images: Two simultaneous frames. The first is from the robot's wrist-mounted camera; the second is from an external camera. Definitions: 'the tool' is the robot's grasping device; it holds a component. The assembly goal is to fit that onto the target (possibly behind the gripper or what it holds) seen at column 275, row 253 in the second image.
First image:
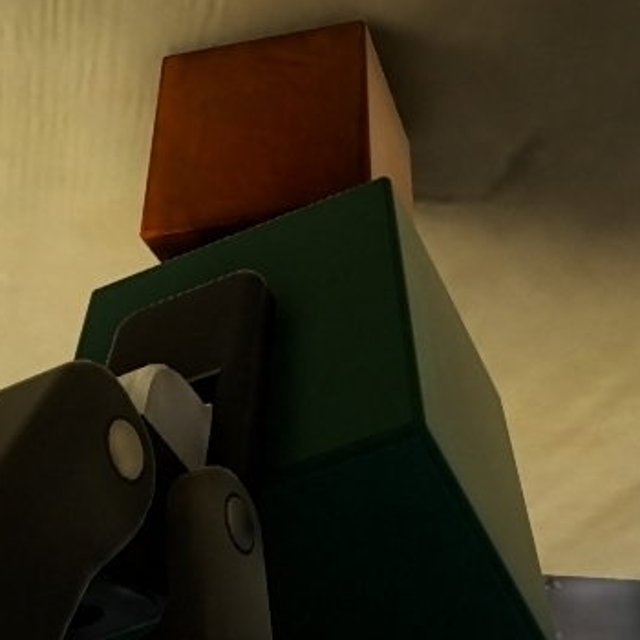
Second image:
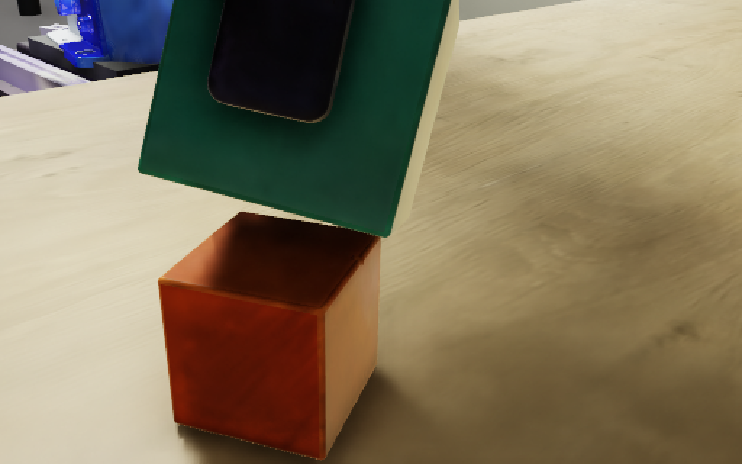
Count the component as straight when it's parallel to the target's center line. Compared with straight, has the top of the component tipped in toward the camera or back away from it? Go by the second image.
It has tipped 17 degrees back away from the camera.

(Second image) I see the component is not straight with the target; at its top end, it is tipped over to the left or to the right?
It is tipped to the right.

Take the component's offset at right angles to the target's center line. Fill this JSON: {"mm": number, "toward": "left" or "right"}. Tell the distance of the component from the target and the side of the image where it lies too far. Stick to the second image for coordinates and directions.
{"mm": 3.8, "toward": "right"}

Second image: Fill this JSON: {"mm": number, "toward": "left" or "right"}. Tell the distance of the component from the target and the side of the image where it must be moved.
{"mm": 3.8, "toward": "left"}

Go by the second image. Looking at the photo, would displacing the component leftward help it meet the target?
Yes
